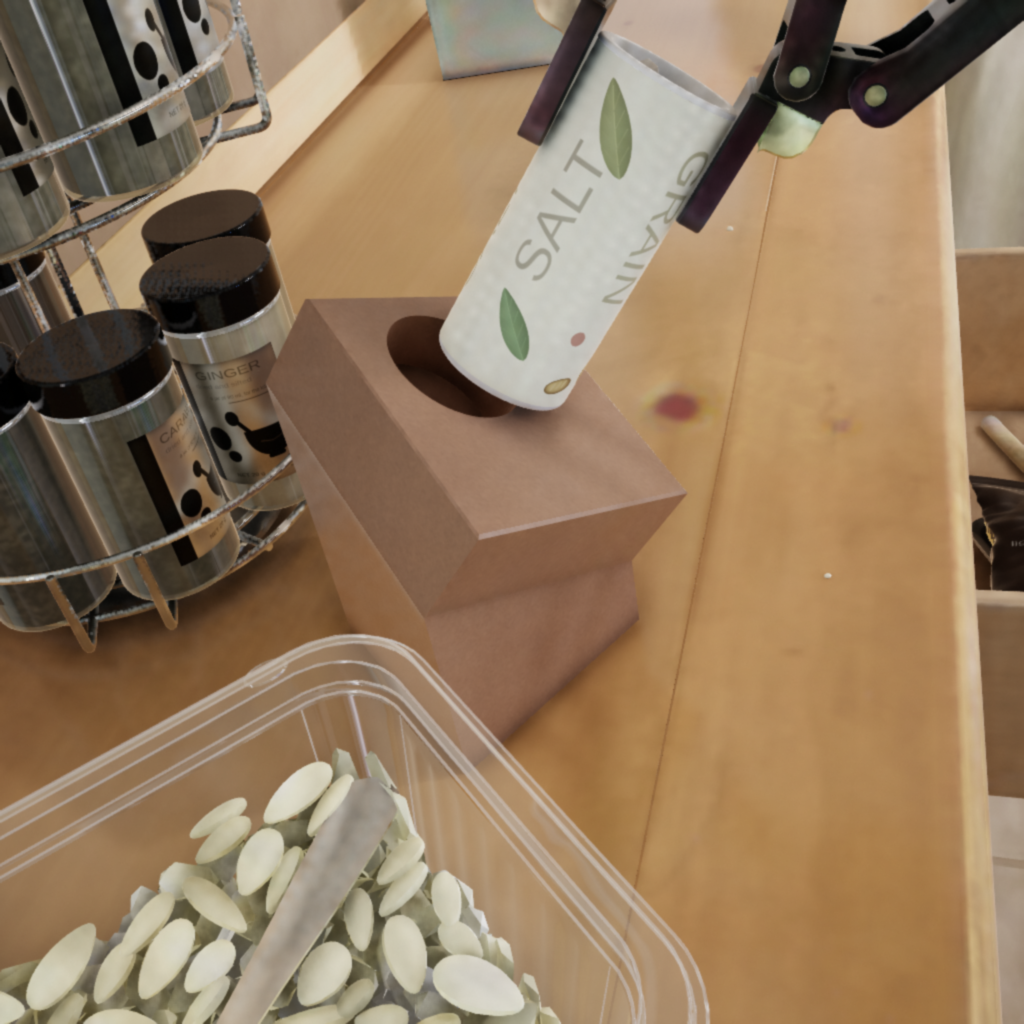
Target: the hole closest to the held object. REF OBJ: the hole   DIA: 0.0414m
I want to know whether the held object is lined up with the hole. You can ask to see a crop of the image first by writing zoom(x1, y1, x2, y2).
zoom(380, 0, 980, 600)
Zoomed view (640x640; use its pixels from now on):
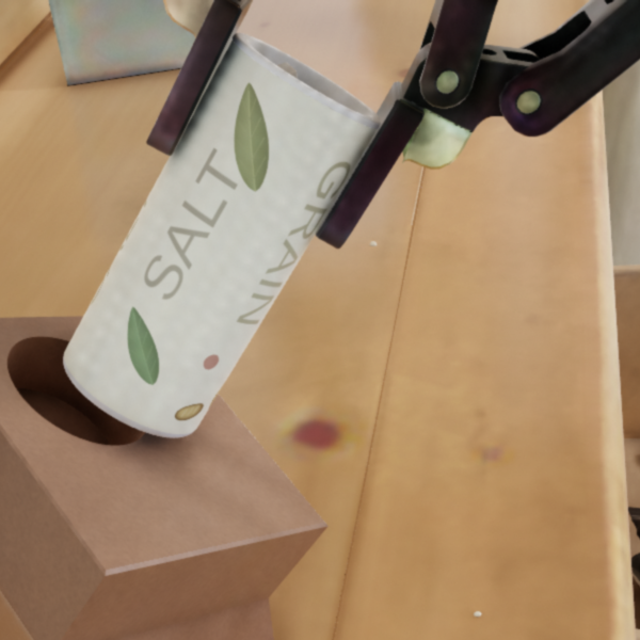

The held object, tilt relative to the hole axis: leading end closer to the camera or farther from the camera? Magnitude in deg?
Closer, 9°

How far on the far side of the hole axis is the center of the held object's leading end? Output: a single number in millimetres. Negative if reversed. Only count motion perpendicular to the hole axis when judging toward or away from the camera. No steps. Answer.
5.3
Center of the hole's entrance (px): [79, 389]
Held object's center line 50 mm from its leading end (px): [222, 231]
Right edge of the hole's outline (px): [146, 431]
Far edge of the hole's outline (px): [101, 356]
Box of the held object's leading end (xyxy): [60, 351, 193, 440]
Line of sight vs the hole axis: 58°
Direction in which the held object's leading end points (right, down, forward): [-0.47, 0.76, 0.45]
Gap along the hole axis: 3.2 mm
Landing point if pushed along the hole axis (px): [122, 403]
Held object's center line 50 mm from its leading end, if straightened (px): [223, 244]
